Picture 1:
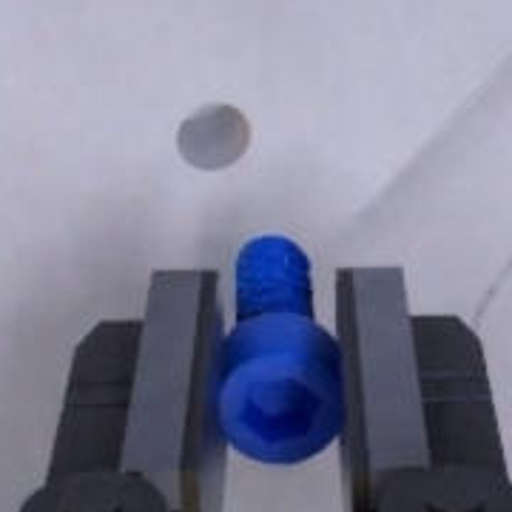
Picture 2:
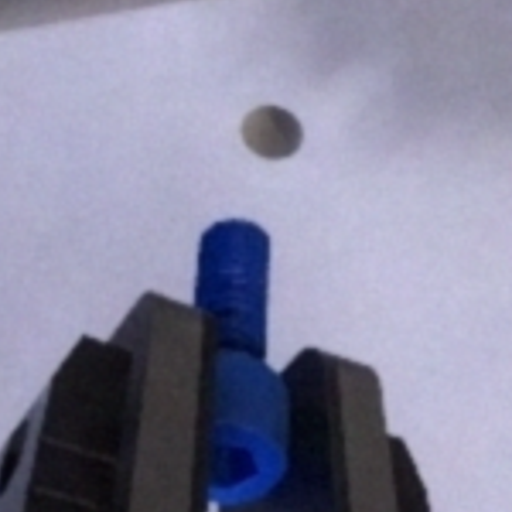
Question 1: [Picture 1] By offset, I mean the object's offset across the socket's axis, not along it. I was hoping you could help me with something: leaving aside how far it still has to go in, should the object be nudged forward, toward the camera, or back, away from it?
forward
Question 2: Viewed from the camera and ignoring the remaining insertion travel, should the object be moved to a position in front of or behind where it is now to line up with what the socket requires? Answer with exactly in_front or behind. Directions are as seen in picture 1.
in_front
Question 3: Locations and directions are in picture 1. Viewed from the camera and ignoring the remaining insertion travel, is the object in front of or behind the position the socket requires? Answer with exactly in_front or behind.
behind
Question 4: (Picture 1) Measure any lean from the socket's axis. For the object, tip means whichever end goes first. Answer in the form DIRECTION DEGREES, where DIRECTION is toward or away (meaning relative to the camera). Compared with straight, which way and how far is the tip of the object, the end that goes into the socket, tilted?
away 5.8
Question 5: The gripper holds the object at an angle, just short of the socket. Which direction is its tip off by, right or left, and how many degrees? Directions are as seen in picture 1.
Right, 9.1 degrees
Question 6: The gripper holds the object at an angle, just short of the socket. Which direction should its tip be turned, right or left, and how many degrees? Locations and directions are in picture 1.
Left, 9.1 degrees
